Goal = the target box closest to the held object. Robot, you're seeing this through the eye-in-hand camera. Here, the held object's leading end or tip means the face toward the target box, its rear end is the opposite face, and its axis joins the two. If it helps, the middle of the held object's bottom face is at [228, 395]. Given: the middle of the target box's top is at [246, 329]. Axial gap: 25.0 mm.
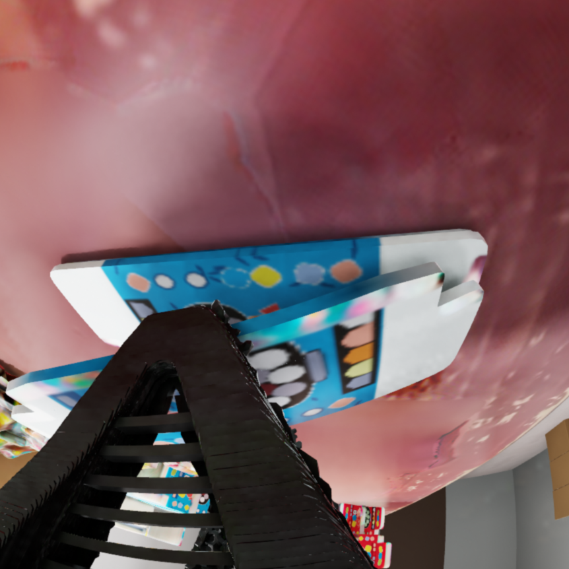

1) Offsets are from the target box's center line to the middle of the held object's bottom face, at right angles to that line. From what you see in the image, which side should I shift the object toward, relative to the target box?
The right
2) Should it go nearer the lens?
No
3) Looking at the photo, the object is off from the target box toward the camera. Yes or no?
Yes
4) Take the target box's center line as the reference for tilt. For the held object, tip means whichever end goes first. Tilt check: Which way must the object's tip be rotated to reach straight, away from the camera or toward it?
The tip must be rotated 3° toward the camera.
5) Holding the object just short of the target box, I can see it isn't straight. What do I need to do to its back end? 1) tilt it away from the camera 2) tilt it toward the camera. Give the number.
1
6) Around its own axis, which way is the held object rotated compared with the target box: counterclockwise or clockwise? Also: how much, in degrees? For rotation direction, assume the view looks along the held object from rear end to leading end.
1° counterclockwise
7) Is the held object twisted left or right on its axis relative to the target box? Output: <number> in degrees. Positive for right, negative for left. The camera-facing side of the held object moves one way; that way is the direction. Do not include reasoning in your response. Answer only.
-1
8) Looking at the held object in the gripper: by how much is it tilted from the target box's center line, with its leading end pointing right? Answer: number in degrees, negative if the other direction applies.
-19
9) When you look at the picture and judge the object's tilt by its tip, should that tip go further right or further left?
The tip should go further right.
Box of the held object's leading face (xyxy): [8, 264, 470, 447]
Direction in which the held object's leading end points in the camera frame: [-0.14, -0.65, 0.75]
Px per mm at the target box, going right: 3.2
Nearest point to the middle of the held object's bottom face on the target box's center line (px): [229, 402]
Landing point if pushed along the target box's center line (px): [246, 320]
